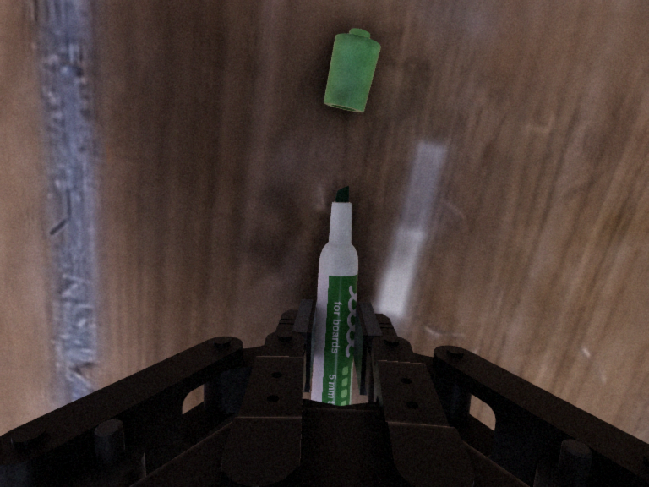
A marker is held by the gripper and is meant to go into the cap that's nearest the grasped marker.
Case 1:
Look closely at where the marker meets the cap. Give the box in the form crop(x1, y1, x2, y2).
crop(210, 50, 460, 300)
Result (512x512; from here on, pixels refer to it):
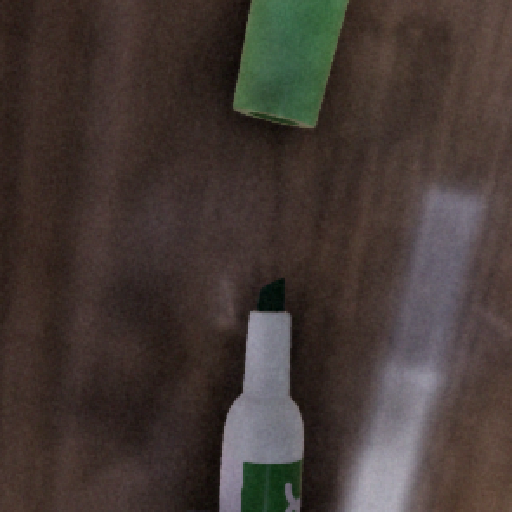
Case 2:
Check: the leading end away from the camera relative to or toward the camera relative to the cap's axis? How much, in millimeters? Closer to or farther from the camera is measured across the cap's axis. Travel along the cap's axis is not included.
Can't tell exactly from this view: somewhere between 11.0 mm toward and 4.0 mm away. I'd look again from closer, or from another side.
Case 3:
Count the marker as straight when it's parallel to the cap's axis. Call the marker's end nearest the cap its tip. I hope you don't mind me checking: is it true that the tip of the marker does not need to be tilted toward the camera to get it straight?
No
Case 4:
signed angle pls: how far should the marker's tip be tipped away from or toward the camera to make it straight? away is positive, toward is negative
-7°
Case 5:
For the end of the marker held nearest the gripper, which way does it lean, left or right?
right
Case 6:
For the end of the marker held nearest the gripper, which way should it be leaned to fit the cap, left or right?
left
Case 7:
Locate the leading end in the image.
(276, 278)
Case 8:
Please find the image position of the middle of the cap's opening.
(273, 118)
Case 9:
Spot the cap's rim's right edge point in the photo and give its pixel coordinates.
(299, 124)
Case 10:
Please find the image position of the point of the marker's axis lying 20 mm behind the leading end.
(270, 380)
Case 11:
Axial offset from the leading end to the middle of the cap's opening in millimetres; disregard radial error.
28.4 mm
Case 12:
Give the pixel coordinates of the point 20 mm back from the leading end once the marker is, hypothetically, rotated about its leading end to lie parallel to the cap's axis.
(253, 375)
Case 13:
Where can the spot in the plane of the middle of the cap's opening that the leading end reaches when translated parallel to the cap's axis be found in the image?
(312, 126)
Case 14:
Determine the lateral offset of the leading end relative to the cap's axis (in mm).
7.4
